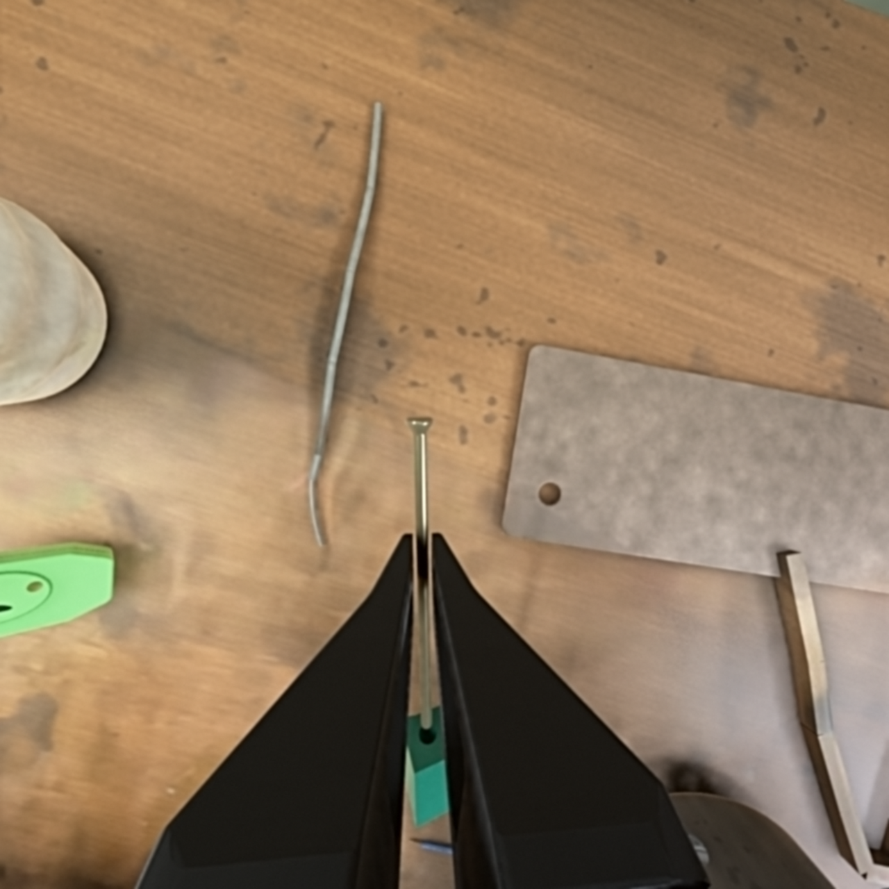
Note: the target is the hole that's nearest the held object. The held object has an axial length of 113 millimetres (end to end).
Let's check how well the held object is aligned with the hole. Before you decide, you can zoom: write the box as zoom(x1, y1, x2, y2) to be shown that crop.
zoom(340, 640, 480, 780)
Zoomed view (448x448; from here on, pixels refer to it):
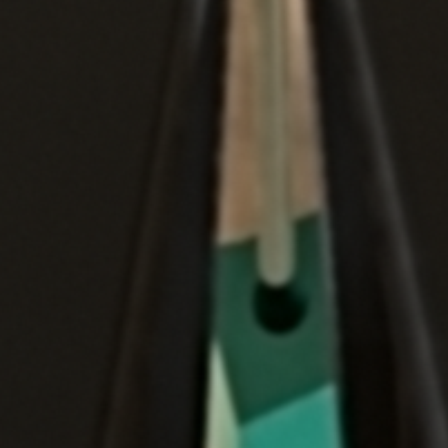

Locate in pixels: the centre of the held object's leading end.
(276, 269)

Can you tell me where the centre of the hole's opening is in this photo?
(280, 300)

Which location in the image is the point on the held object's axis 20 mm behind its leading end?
(273, 129)

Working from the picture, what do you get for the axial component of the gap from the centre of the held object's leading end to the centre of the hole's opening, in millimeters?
8

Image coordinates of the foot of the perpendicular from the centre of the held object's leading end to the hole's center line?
(279, 253)

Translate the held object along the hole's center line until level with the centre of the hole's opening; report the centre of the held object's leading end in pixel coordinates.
(277, 316)

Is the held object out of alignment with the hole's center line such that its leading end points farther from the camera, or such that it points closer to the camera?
Closer

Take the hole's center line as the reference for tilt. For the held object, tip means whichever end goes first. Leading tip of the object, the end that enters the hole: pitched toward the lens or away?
Toward the lens

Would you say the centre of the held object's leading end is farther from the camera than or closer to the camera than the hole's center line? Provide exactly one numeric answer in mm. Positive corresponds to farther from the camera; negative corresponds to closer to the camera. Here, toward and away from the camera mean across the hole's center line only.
-2

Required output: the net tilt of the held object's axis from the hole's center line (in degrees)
2.5
